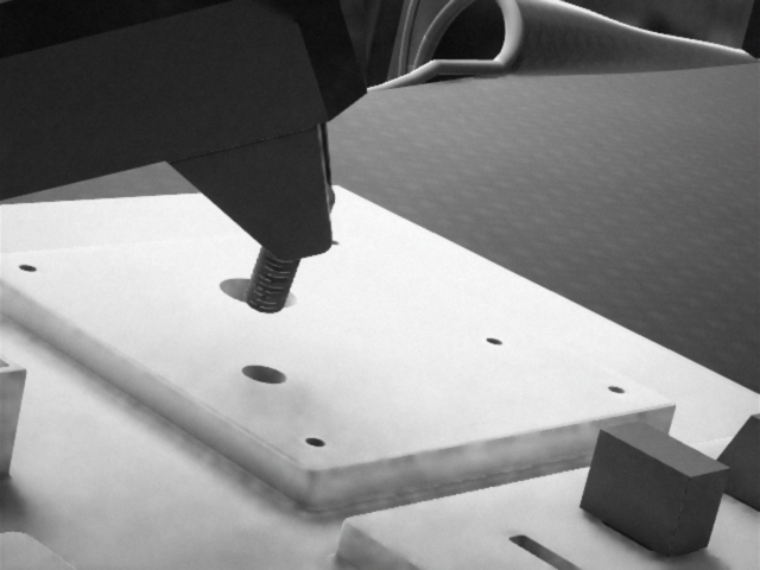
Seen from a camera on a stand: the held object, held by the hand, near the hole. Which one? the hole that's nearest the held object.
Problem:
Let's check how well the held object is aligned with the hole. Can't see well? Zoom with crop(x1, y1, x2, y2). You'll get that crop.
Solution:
crop(160, 220, 360, 420)
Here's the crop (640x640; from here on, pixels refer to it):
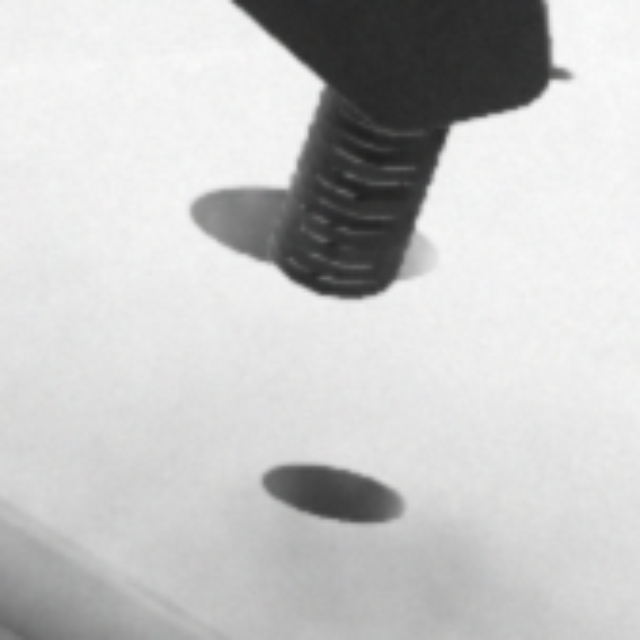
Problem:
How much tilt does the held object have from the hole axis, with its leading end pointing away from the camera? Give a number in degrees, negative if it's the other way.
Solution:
+15
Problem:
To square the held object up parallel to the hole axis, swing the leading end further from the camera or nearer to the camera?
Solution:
nearer
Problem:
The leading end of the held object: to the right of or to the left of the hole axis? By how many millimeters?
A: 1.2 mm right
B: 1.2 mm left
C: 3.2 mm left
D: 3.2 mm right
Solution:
C
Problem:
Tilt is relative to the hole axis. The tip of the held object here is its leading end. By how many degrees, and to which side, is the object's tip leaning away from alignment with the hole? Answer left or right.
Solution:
6 degrees, left
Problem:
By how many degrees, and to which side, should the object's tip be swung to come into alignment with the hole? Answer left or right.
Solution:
6 degrees, right
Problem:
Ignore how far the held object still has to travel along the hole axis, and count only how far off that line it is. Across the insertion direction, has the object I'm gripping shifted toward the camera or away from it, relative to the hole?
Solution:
It has shifted away from the camera.
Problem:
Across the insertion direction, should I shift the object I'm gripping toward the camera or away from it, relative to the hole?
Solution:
I should shift it toward the camera.
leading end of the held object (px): (331,262)
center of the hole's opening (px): (334,492)
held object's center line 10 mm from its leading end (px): (377,135)
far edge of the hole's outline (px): (339,467)
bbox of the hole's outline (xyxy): [264, 463, 405, 520]
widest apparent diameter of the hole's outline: 144 px
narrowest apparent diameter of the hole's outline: 50 px
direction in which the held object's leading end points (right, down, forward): [-0.31, 0.79, 0.53]
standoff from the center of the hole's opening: 11.8 mm
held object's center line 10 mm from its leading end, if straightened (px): (363,113)
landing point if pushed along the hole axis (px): (294,435)
